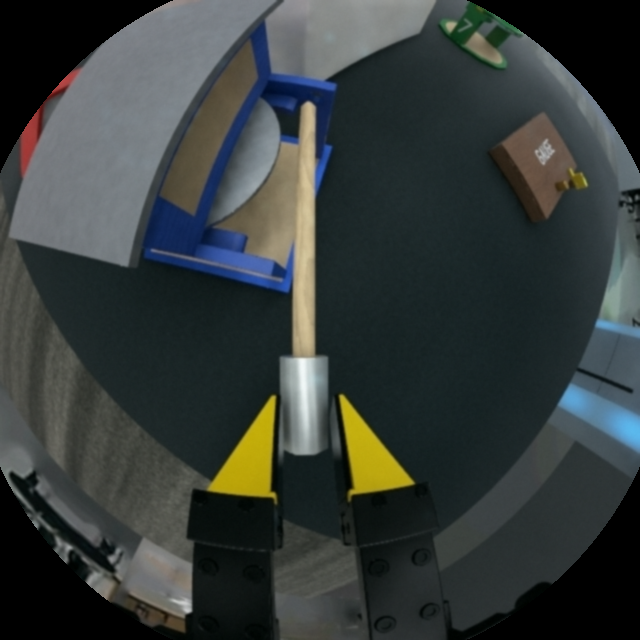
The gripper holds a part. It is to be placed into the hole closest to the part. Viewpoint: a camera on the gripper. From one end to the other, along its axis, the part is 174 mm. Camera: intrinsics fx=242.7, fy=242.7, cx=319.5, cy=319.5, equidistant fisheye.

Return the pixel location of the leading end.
[308, 103]
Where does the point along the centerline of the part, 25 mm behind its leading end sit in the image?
[307, 127]
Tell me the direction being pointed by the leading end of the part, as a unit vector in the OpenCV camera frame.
[0.00, -1.00, 0.09]
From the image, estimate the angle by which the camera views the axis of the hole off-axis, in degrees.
48
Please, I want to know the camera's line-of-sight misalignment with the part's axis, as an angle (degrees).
34
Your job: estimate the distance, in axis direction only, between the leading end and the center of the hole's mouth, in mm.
14.8
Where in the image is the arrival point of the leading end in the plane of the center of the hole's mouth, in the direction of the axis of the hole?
[315, 88]
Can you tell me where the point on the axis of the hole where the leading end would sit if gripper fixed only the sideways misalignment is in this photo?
[308, 113]
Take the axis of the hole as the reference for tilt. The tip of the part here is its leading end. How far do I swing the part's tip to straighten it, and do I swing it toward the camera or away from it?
17°, toward the camera
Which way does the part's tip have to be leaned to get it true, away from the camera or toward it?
Toward
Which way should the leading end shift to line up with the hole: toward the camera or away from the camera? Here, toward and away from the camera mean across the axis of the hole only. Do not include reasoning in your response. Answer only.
away
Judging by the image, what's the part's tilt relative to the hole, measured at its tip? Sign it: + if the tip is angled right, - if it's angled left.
-11°
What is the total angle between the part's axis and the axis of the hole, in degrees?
20
